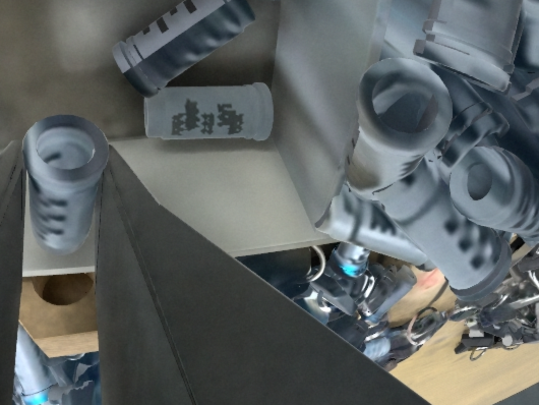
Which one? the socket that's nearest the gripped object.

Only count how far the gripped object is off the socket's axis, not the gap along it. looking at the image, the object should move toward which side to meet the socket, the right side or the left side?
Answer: the left side
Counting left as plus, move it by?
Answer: 2.1 mm
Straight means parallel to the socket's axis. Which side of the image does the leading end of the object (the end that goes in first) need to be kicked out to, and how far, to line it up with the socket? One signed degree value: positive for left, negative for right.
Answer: -8.6°
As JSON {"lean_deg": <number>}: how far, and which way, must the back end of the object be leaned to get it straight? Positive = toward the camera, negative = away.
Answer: {"lean_deg": 2.5}
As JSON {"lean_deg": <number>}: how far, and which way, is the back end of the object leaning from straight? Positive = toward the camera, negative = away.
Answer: {"lean_deg": -2.5}
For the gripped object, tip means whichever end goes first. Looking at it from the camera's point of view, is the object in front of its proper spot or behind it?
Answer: behind
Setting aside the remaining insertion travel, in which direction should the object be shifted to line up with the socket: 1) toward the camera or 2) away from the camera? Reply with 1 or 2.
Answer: 1
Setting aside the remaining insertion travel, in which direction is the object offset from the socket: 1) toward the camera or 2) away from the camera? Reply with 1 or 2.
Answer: 2
